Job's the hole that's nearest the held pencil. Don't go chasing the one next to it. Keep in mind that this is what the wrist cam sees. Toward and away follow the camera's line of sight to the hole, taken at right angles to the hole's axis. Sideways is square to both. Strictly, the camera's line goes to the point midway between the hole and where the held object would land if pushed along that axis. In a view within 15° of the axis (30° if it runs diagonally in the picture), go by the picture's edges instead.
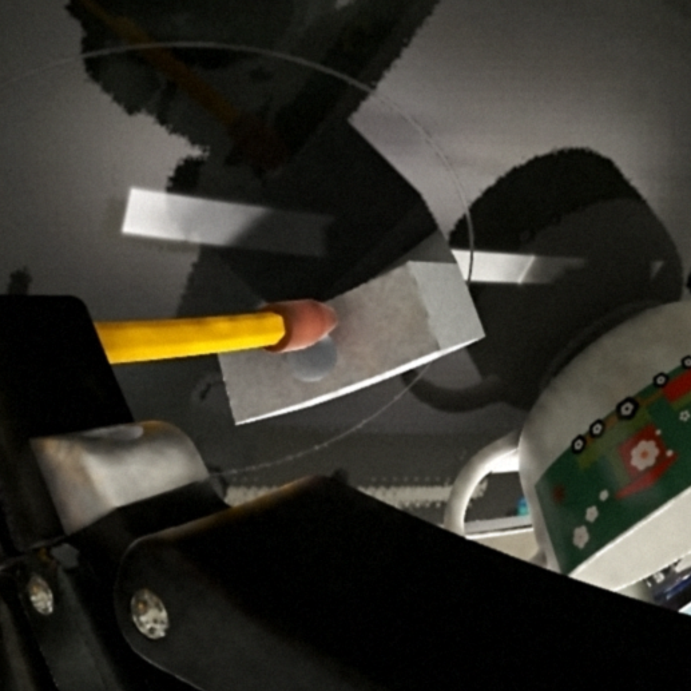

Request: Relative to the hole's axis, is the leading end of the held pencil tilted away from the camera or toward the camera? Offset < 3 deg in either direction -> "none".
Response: Toward
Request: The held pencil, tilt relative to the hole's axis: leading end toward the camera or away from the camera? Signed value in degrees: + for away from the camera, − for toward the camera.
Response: -4
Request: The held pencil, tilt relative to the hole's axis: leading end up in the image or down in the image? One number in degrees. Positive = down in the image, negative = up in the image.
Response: -2
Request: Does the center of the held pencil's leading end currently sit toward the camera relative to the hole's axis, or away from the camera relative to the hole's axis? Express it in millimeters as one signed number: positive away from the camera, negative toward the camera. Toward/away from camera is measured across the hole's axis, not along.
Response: -6
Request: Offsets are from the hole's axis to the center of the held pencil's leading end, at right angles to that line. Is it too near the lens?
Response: Yes
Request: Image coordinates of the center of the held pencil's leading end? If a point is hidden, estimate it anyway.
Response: (325, 320)
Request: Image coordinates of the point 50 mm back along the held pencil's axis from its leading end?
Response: (185, 337)
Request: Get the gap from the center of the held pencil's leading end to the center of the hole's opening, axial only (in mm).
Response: 1 mm
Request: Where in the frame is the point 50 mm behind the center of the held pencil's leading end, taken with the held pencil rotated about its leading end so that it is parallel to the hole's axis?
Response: (198, 328)
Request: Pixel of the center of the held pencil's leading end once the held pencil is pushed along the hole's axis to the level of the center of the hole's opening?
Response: (328, 320)
